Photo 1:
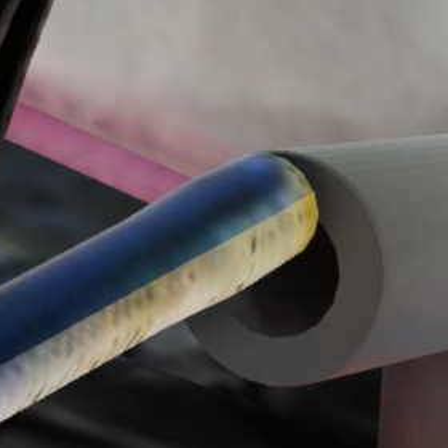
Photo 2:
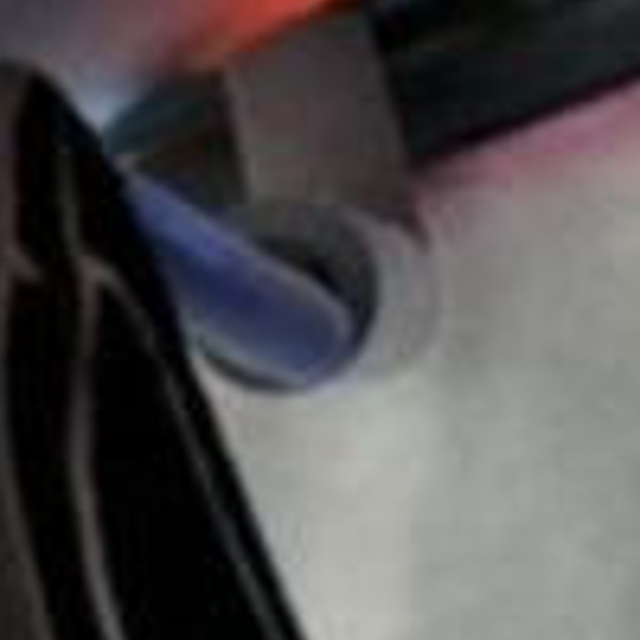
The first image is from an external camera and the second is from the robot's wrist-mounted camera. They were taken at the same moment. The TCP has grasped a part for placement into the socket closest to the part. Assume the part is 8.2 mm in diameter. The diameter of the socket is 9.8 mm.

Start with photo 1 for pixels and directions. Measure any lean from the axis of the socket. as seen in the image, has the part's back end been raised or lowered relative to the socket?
it's been lowered.
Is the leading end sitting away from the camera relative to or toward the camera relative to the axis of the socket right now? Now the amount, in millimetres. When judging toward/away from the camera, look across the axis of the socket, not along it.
toward, 1 mm
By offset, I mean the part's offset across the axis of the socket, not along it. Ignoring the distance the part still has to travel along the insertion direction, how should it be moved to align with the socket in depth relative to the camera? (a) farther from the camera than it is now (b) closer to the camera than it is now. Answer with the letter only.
a
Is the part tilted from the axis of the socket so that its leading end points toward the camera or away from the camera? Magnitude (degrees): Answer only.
toward, 3°
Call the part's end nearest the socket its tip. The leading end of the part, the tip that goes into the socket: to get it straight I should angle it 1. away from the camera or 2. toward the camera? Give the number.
1
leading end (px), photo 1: (267, 207)
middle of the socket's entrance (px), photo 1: (276, 269)
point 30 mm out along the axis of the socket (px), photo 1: (70, 304)
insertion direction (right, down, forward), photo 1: [0.28, -0.16, 0.95]
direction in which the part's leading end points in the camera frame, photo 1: [0.30, -0.34, 0.89]
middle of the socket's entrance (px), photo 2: (277, 294)
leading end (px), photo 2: (304, 338)
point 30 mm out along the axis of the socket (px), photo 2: (189, 283)
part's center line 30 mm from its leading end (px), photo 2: (181, 266)
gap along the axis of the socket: 2 mm
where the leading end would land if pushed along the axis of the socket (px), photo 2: (308, 338)
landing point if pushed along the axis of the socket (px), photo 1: (277, 205)
